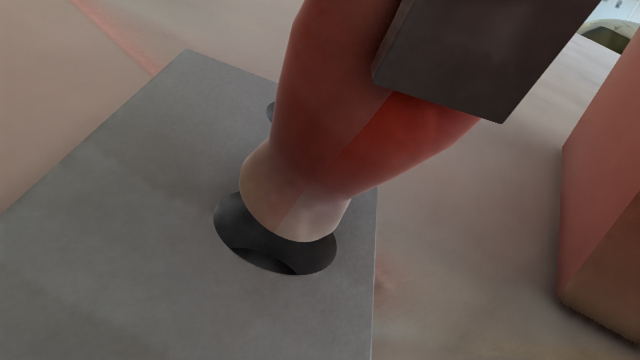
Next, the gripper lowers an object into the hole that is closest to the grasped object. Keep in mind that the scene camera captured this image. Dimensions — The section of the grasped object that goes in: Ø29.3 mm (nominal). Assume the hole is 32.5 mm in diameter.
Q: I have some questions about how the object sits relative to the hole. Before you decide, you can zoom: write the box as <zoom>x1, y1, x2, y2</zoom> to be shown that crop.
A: <zoom>150, 40, 470, 360</zoom>
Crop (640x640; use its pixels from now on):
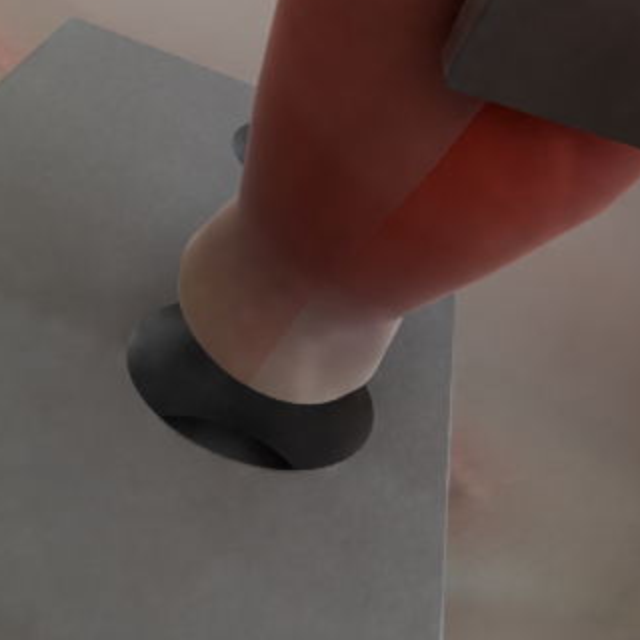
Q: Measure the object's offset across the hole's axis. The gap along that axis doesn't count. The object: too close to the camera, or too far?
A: Too far
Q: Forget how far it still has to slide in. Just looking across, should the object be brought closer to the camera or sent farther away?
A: closer
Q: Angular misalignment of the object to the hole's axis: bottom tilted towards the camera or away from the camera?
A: away
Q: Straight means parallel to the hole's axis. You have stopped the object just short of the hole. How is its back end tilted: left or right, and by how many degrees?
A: Right, 12°
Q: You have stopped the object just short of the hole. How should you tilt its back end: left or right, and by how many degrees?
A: Left, 12°
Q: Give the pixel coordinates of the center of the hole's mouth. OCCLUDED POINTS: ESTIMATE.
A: (253, 378)
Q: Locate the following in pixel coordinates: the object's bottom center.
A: (273, 318)
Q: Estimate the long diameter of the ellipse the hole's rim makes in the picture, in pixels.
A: 259
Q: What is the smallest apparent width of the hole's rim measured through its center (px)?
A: 151
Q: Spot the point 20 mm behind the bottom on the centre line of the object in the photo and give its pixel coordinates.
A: (355, 209)
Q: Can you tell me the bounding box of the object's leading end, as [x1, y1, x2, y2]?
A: [174, 237, 365, 407]
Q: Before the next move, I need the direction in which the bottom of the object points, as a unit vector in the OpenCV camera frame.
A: [-0.50, 0.64, 0.58]
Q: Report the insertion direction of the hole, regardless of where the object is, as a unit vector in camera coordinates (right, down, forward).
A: [-0.34, 0.81, 0.49]
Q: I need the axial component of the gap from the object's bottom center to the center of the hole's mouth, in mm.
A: 7
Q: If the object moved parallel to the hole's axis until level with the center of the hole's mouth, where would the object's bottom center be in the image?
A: (255, 364)
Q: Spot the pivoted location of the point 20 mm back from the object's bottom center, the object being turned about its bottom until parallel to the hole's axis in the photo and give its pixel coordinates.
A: (327, 182)
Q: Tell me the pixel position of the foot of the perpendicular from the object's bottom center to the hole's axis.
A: (271, 332)
